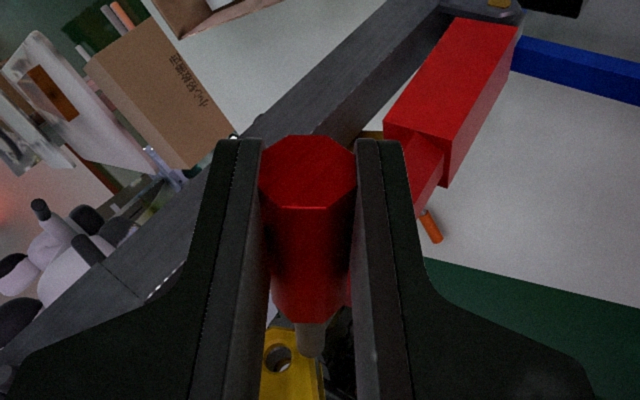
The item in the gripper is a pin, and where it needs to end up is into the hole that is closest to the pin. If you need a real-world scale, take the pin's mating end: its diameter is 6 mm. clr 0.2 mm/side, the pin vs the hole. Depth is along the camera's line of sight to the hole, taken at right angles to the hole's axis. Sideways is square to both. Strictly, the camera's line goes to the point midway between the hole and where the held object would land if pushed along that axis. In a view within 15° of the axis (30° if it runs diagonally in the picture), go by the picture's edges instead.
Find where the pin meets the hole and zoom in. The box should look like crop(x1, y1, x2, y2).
crop(230, 250, 380, 400)
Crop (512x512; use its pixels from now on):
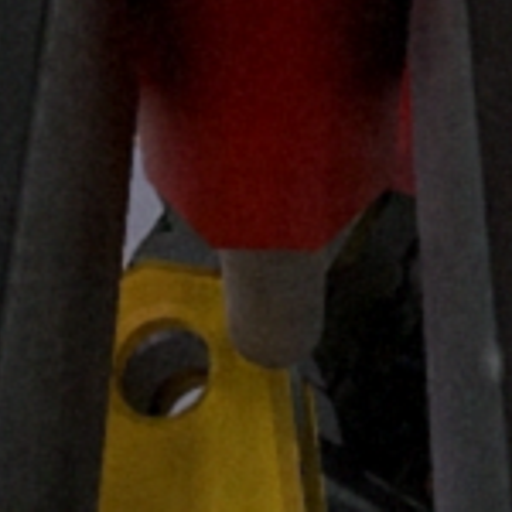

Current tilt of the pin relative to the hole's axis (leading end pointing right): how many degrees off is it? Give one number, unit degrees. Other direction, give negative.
-8

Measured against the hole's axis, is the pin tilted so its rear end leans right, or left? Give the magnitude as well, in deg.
Right, 8 deg

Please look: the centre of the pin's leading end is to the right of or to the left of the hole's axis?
Right

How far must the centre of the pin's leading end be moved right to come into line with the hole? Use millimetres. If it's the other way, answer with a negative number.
-7.2
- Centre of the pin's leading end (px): (275, 335)
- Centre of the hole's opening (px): (160, 363)
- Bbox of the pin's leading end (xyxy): [233, 294, 317, 378]
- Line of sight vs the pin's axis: 21 deg
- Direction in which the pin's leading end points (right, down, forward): [-0.01, 0.64, 0.77]
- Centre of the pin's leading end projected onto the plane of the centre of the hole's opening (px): (282, 350)
